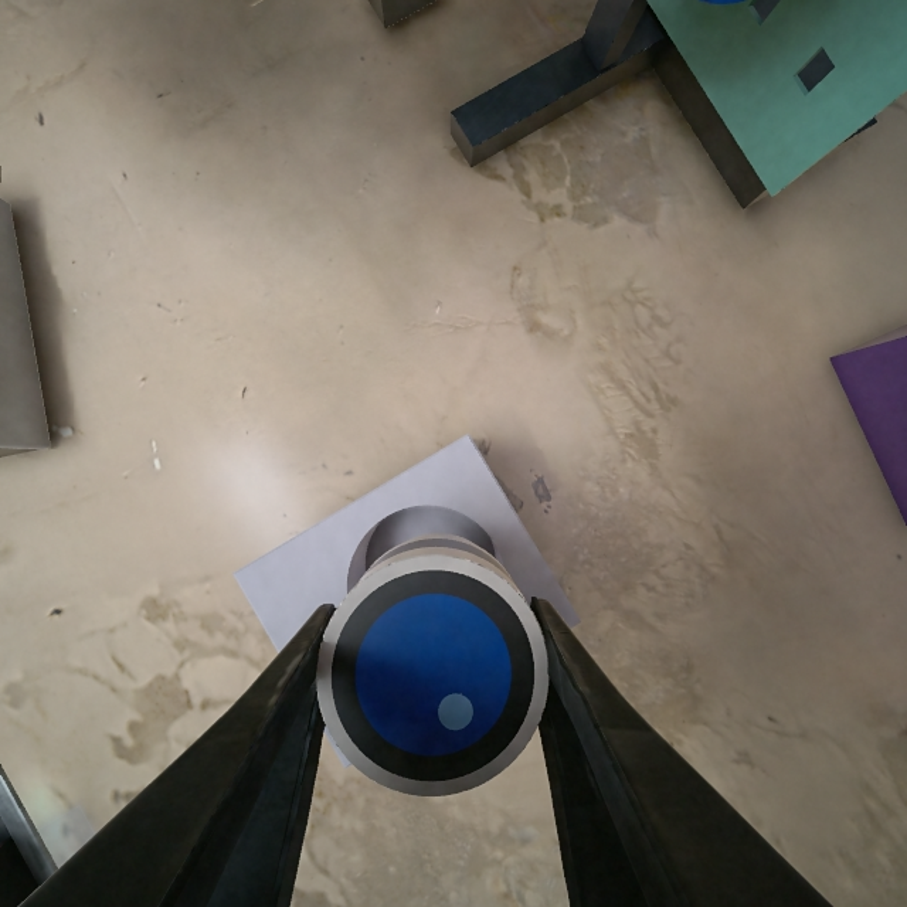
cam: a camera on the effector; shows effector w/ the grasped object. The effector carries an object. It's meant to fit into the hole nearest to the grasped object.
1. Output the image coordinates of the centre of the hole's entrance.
(426, 585)
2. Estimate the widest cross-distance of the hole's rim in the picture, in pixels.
161
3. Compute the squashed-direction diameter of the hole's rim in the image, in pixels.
158
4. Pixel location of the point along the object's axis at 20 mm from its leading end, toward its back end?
(436, 624)
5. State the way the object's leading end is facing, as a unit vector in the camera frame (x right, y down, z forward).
[-0.02, 0.07, 1.00]
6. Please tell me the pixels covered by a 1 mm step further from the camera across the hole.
2.7
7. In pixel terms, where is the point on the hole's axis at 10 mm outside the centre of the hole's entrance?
(424, 595)
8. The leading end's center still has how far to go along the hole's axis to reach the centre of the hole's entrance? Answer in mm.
3 mm
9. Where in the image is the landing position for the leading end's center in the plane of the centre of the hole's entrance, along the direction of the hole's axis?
(438, 597)
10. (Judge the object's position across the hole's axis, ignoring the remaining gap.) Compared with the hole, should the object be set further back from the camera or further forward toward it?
Further forward
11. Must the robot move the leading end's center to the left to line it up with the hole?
yes
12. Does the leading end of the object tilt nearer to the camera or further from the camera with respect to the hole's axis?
further
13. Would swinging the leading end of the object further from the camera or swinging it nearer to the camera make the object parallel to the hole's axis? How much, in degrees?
2° nearer
